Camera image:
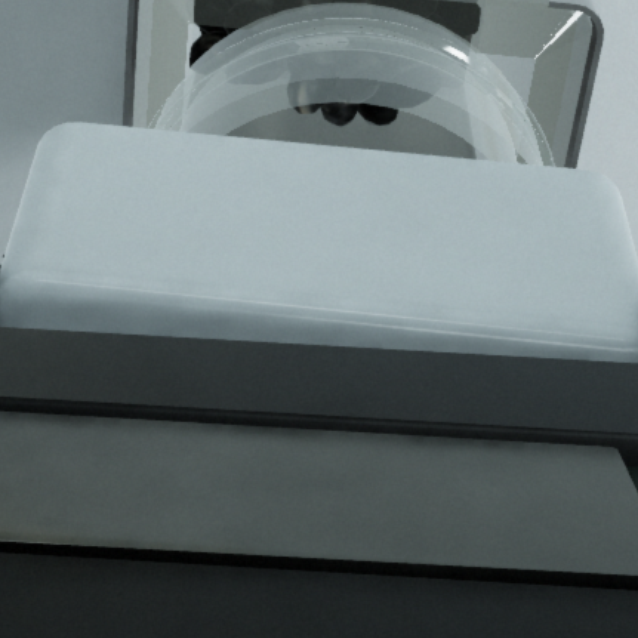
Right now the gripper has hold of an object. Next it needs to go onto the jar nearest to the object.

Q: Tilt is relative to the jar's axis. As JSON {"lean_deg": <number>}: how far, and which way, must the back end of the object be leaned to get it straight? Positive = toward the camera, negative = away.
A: {"lean_deg": 9}
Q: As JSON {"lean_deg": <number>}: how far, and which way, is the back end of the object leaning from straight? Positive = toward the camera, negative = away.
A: {"lean_deg": -9}
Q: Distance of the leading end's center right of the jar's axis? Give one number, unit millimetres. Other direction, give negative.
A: -4.0
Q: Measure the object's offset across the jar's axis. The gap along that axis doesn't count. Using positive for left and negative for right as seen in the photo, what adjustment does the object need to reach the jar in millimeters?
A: -4.0 mm
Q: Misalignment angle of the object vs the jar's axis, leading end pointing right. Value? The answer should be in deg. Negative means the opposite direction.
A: -1
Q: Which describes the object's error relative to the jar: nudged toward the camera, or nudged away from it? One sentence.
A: It's nudged away from the camera.
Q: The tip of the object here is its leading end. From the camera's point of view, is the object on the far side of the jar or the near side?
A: The far side
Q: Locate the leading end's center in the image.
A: [303, 358]
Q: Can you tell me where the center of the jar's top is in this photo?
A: [340, 278]
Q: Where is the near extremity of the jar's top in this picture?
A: [348, 76]
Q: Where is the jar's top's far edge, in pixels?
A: [333, 453]
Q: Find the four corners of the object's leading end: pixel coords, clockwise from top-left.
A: [36, 116], [630, 172], [519, 553], [41, 506]
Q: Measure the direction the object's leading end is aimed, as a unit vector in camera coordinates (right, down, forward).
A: [0.06, -0.58, 0.81]
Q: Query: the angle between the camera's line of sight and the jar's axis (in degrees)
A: 32
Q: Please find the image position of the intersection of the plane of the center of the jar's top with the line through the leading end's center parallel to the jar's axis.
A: [306, 298]
